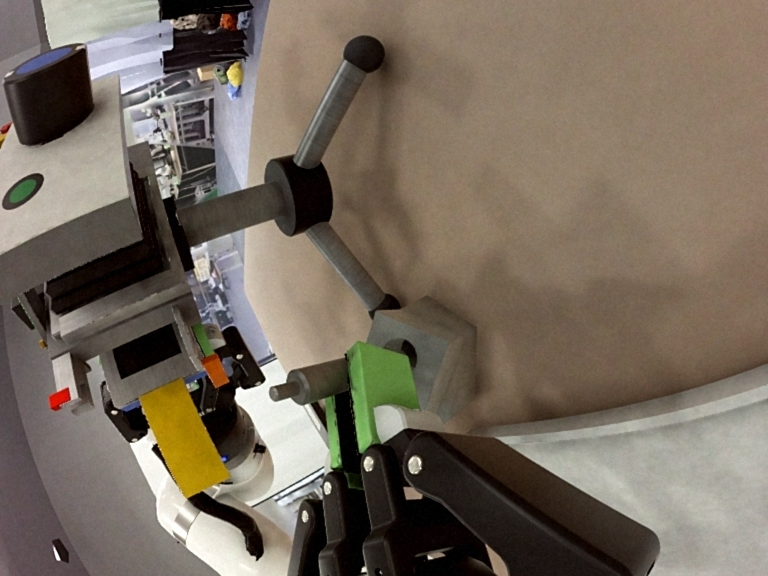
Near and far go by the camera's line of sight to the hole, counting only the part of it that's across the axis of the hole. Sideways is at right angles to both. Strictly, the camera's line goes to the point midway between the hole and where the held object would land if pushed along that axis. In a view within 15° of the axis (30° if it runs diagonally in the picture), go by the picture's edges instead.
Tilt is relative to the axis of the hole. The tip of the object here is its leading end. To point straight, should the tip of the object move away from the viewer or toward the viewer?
away

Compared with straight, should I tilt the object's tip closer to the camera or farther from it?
Farther from the camera.

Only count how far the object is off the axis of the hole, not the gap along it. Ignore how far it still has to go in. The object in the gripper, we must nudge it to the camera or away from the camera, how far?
Away from the camera, 3 mm.

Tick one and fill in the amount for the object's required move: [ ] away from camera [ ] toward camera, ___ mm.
Away from camera, 3 mm

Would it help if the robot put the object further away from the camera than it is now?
Yes
